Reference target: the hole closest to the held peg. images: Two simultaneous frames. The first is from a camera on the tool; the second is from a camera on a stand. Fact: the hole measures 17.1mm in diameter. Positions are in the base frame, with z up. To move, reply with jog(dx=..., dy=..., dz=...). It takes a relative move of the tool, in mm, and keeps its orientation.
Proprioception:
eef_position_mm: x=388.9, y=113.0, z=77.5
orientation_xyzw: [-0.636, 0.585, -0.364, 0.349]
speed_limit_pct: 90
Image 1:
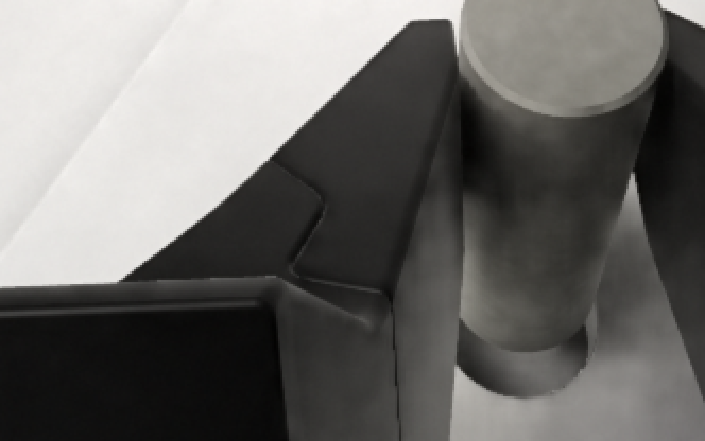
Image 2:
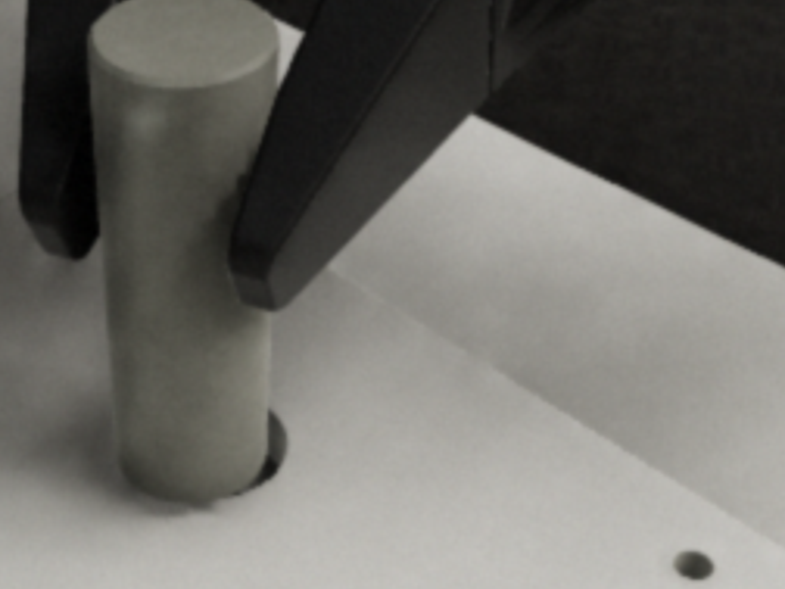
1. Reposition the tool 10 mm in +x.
jog(dx=10.0, dy=0.0, dz=0.0)
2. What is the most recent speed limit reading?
90%
